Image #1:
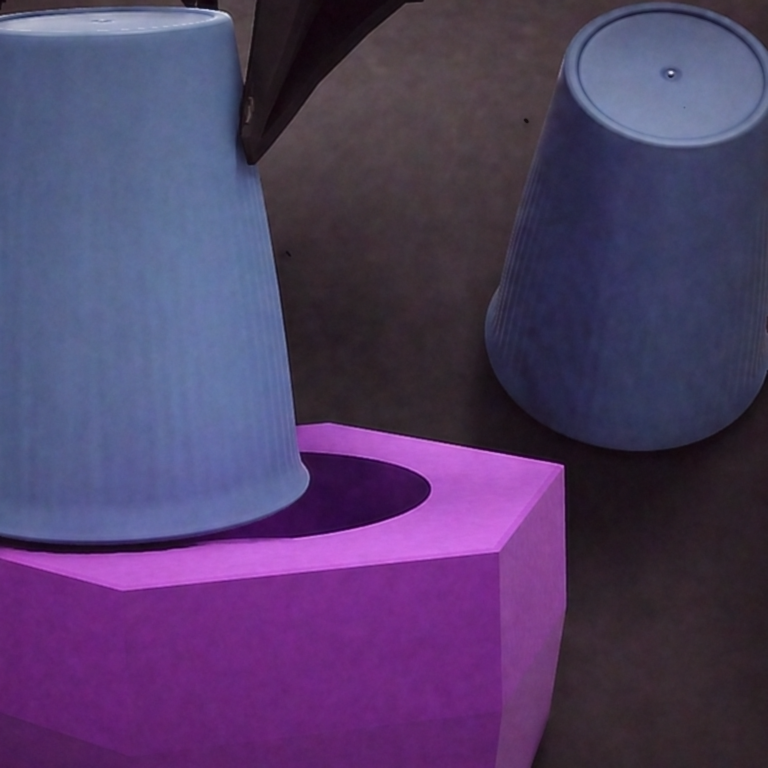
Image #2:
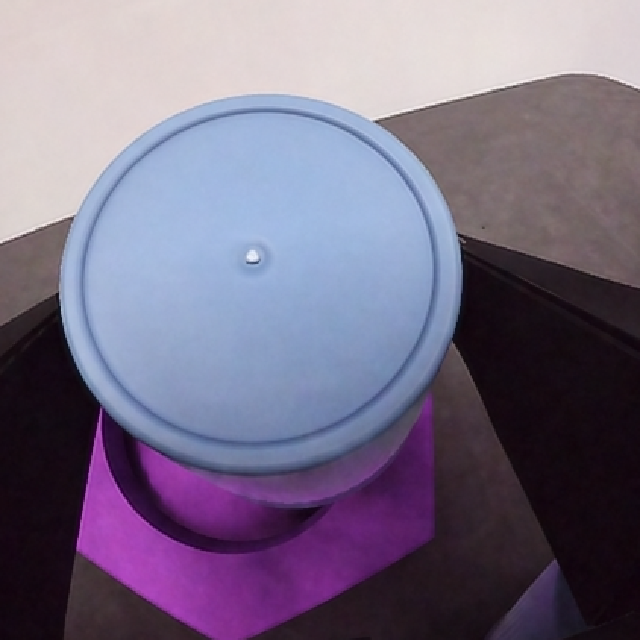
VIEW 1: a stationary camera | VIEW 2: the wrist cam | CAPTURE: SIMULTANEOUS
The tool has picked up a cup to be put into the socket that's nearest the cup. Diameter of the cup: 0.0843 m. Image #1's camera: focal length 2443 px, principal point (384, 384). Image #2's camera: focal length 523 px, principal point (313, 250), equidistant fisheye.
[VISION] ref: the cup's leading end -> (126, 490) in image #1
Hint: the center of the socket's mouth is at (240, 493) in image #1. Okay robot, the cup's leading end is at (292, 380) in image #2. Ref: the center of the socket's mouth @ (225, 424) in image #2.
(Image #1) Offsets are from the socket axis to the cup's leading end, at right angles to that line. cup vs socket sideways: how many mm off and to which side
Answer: 26.2 mm, left
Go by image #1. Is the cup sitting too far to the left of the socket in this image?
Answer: Yes
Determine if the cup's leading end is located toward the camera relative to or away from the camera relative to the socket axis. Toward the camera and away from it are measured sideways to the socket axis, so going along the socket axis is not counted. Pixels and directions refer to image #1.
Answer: toward
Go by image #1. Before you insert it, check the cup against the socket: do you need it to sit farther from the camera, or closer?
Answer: Farther
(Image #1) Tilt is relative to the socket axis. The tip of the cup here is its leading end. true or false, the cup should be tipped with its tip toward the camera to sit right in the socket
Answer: true
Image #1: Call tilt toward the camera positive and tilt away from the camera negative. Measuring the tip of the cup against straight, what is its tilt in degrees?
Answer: -3°
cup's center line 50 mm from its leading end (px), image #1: (116, 277)
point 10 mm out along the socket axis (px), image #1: (238, 452)
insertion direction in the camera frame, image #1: [0.03, 0.98, 0.19]
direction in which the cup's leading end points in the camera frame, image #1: [0.02, 0.97, 0.24]
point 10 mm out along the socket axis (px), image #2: (220, 423)
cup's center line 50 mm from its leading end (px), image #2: (281, 349)
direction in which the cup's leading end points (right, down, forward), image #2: [0.01, 0.39, 0.92]
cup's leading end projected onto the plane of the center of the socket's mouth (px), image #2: (292, 381)
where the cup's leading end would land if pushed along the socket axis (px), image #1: (127, 506)
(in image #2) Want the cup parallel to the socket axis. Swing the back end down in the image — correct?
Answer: yes
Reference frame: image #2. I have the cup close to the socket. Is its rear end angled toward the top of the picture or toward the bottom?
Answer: Top
